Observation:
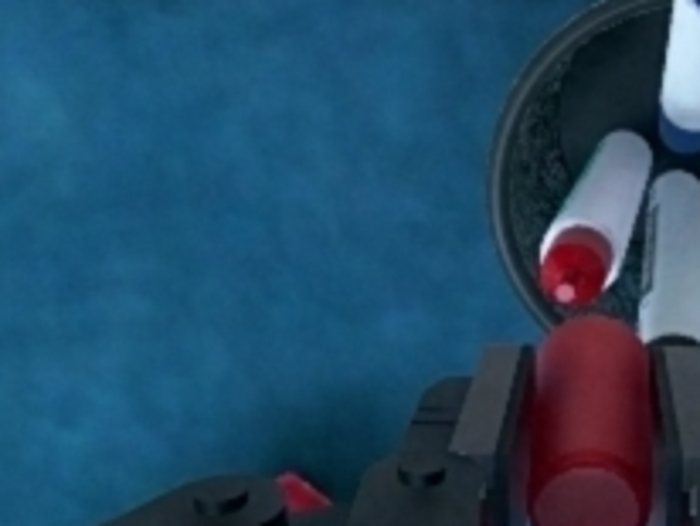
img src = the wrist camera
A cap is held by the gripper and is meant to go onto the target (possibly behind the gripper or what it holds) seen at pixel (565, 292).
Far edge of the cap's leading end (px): (579, 421)
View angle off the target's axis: 18.9°
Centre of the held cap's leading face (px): (593, 369)
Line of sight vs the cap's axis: 21.7°

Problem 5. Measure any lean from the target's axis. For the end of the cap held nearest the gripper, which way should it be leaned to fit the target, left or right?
left

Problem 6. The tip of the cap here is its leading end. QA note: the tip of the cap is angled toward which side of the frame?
Left
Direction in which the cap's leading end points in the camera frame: [-0.02, -0.18, 0.98]
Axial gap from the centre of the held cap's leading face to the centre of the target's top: 28.9 mm
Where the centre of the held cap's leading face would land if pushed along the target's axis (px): (605, 307)

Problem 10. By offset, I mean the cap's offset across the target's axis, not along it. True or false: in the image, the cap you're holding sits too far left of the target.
False

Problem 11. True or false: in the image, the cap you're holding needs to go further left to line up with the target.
True
